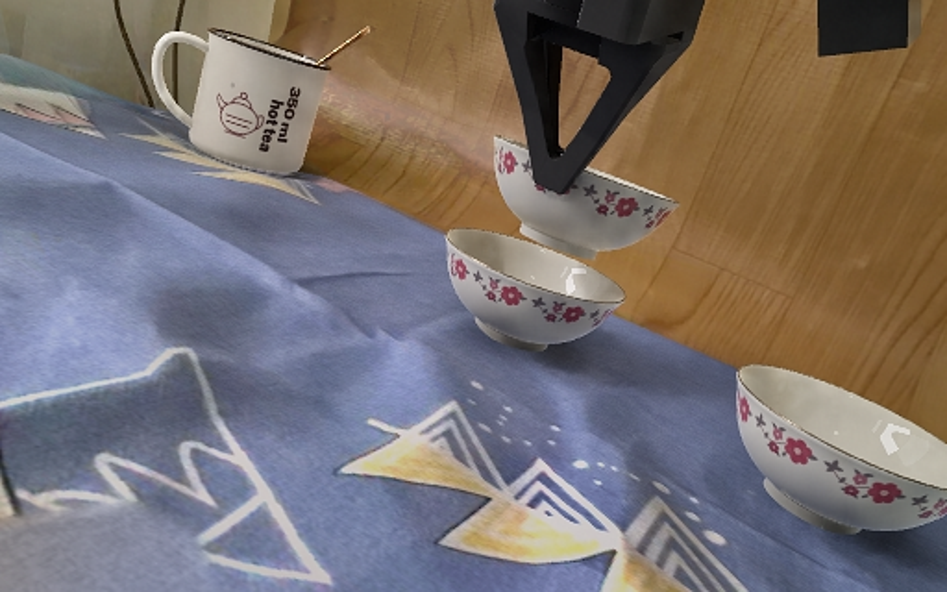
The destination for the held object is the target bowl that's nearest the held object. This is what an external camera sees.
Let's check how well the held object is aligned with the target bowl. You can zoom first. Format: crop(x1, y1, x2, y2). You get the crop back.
crop(350, 70, 680, 400)
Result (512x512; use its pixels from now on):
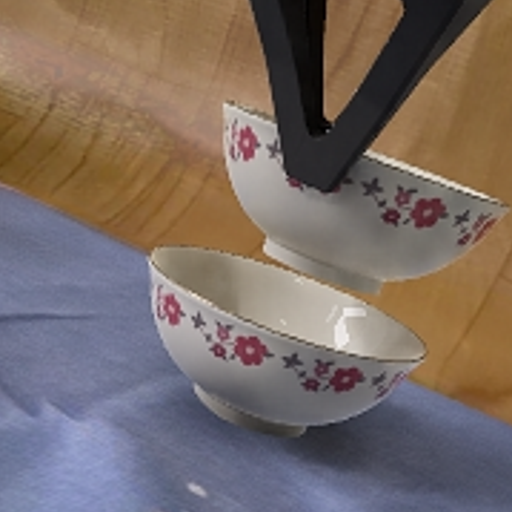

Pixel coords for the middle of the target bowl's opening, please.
(288, 299)

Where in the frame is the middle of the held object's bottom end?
(321, 271)

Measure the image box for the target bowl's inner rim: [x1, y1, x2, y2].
[155, 247, 422, 359]

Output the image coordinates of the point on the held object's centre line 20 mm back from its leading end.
(344, 209)

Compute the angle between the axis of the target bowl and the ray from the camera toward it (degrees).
78

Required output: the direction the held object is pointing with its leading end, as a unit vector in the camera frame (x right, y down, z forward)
[-0.34, 0.92, 0.22]

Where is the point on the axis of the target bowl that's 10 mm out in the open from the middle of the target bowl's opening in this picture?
(299, 269)

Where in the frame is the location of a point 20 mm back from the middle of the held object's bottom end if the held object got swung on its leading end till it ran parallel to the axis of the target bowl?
(343, 209)

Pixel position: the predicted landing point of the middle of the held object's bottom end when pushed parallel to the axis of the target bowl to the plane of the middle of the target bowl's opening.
(307, 307)

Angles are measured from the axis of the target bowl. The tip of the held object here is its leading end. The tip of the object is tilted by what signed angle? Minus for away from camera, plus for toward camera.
+3°

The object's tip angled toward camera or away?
toward

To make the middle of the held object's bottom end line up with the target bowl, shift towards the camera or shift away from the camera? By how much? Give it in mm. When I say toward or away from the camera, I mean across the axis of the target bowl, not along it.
Can't tell exactly from this view: somewhere between 1.0 mm towards and 17.0 mm away. I'd look again from closer, or from another side.

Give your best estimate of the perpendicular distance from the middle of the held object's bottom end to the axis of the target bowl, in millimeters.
6.5
